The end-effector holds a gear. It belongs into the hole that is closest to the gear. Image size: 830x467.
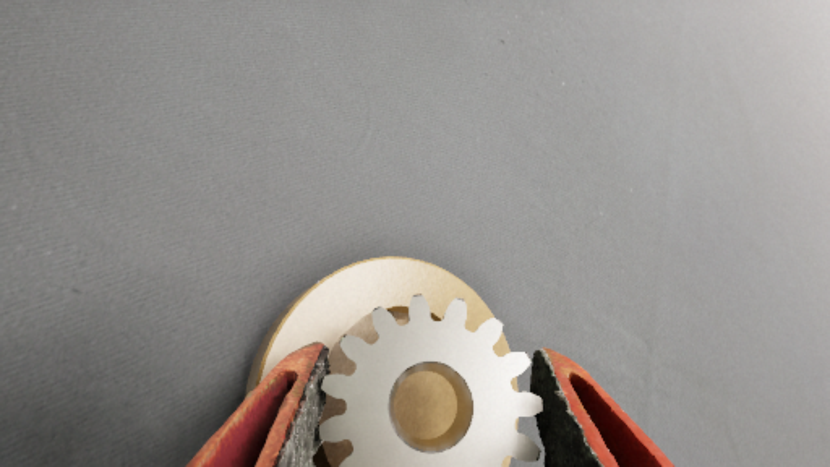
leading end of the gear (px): [425, 404]
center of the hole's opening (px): [406, 397]
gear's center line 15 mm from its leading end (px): [428, 404]
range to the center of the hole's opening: 12.0 cm
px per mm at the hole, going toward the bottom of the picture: 4.1
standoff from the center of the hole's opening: 11 mm
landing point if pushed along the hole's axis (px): [406, 401]
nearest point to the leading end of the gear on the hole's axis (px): [425, 400]
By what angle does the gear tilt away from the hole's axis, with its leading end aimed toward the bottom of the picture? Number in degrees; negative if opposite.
0
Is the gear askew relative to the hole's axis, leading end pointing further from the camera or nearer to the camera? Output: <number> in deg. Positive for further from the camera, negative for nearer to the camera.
26
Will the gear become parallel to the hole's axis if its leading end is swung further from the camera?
no
